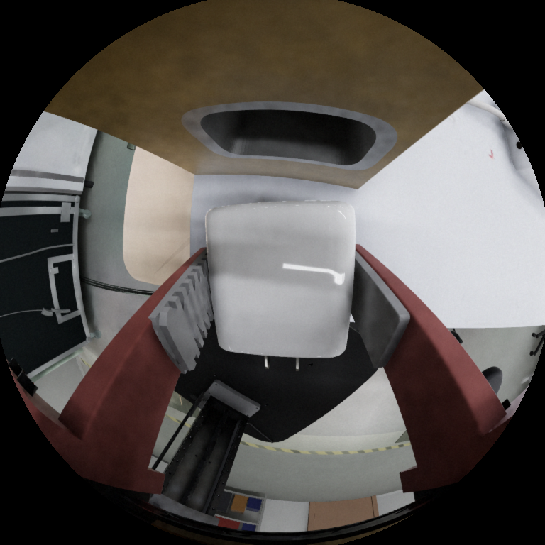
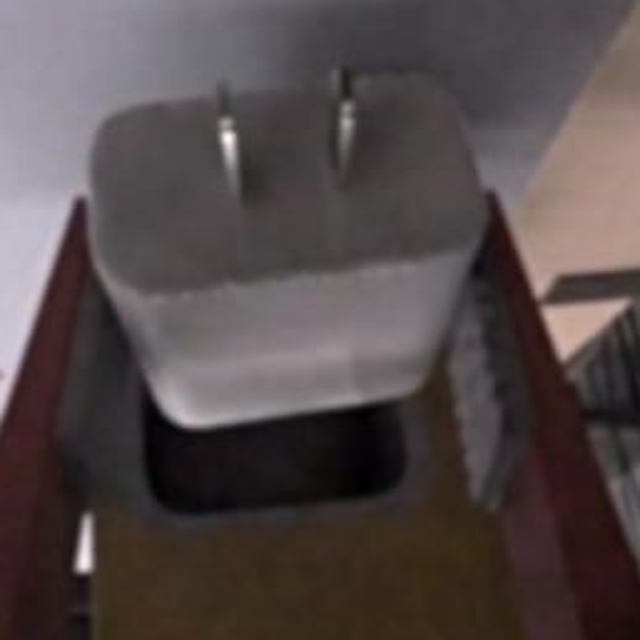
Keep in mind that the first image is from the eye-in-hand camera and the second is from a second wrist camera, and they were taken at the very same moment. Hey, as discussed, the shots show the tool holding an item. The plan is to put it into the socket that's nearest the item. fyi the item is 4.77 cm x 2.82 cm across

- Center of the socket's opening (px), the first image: x=287, y=138
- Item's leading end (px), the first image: x=279, y=206
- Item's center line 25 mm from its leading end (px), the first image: x=281, y=278
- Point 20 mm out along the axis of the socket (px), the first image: x=279, y=196
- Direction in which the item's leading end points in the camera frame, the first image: [-0.03, -0.98, -0.20]
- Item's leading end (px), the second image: x=289, y=341
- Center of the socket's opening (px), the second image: x=275, y=425
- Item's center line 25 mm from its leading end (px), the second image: x=287, y=270
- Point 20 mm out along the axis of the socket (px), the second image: x=291, y=389
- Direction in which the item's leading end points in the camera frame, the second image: [-0.02, 0.41, 0.91]
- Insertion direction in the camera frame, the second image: [-0.18, 0.40, 0.90]
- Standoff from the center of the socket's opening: 0.0217 m
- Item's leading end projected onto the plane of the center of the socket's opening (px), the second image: x=273, y=385
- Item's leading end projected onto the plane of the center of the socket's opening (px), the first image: x=287, y=149
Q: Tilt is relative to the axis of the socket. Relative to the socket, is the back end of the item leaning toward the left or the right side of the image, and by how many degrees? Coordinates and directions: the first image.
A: Toward the right side, 10 degrees
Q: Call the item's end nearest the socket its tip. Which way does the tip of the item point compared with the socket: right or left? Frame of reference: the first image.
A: Left
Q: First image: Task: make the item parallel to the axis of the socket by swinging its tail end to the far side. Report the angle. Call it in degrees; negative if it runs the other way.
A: 0
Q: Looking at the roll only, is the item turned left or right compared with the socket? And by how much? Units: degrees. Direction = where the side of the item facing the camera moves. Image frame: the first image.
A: 1° left
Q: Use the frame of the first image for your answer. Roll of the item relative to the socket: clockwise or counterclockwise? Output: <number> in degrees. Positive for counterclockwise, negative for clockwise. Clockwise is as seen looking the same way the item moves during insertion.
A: +1
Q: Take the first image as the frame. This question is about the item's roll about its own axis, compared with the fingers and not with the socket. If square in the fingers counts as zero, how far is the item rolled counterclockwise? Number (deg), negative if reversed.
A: +8
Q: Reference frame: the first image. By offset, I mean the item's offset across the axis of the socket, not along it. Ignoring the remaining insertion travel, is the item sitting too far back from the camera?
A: Yes.
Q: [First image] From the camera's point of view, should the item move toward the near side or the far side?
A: Toward the near side.
